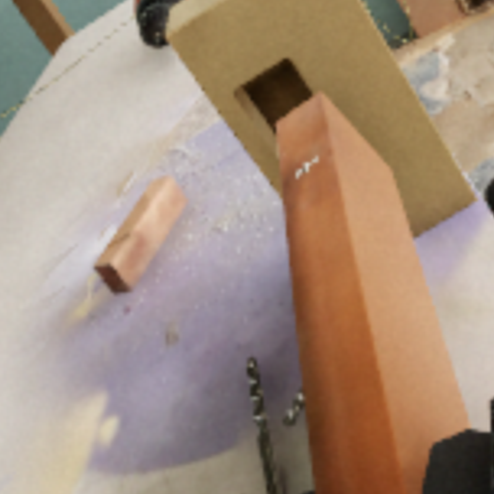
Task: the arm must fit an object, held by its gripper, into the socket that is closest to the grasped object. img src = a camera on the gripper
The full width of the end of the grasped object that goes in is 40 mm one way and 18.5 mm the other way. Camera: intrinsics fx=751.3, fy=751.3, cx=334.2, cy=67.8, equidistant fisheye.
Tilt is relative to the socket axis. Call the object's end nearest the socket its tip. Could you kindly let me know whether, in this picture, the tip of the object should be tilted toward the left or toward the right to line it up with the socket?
The tip should be tilted toward the left.
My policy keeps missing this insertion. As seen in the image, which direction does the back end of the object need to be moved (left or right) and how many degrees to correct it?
Right, 4 degrees
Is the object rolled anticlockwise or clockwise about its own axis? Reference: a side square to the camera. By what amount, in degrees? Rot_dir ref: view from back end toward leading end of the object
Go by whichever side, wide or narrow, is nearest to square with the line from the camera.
26 deg anticlockwise
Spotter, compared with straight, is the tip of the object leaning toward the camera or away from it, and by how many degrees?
Toward the camera, 7°
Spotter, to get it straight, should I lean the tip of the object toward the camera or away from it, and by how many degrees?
Away from the camera, 7°
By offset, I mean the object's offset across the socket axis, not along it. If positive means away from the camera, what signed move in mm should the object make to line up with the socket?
-3 mm
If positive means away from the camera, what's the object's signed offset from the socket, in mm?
+3 mm
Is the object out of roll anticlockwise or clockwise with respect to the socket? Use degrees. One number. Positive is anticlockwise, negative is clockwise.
7
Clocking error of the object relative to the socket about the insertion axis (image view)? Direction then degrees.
CCW 7 deg
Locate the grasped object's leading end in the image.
(335, 148)
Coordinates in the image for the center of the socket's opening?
(293, 124)
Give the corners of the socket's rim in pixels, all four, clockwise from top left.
(231, 91), (288, 56), (353, 155), (299, 188)
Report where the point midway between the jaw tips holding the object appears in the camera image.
(392, 480)
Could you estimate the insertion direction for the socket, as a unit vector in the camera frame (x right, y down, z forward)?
[-0.14, -0.32, 0.94]
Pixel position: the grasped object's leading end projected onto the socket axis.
(300, 150)
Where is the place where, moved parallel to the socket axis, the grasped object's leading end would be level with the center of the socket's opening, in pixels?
(326, 123)
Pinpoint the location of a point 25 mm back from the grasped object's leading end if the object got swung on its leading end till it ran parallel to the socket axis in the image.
(347, 184)
